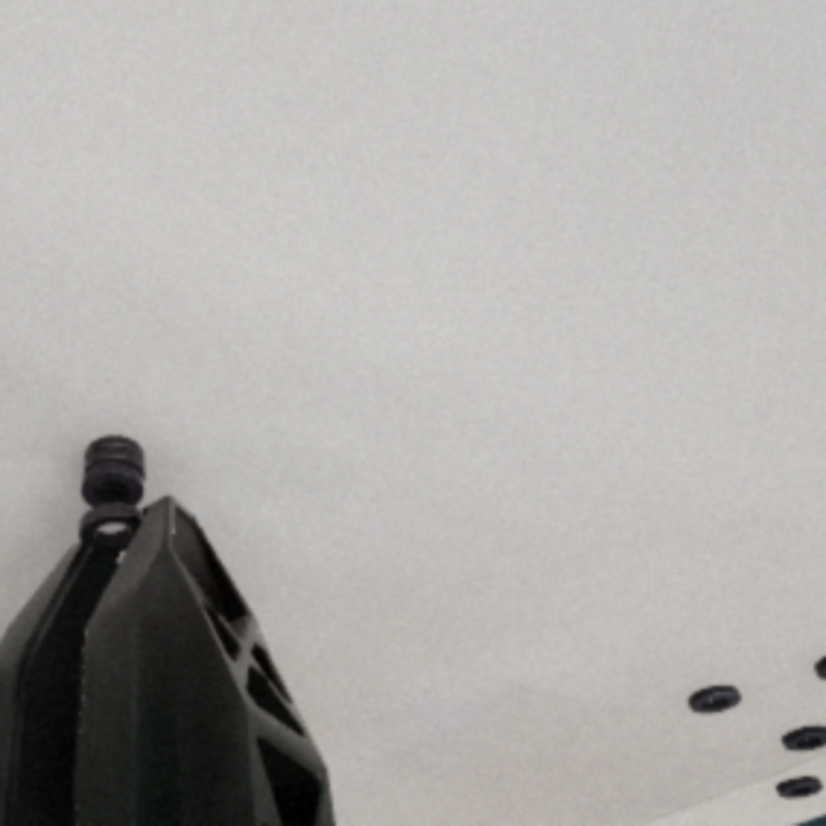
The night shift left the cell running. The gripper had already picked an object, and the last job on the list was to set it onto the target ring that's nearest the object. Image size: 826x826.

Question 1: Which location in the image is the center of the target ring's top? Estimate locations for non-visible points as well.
(112, 493)

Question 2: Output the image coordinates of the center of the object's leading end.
(111, 522)

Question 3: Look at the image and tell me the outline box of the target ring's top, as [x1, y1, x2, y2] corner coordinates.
[80, 471, 144, 513]

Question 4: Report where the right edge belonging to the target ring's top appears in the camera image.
(144, 493)

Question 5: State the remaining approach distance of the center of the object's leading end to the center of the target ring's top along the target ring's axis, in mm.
9.5 mm

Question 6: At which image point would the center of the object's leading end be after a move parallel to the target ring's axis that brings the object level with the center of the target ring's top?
(112, 472)

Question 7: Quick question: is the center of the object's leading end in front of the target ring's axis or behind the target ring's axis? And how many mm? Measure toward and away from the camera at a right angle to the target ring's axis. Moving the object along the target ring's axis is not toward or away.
In front, 4.5 mm

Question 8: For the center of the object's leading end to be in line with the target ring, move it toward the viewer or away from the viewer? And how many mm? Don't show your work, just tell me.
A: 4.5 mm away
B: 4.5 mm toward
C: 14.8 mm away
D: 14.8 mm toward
A

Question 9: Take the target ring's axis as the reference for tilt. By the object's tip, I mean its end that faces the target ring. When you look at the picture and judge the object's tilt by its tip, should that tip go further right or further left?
The tip should go further right.

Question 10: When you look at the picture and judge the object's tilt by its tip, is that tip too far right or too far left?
The tip is too far left.
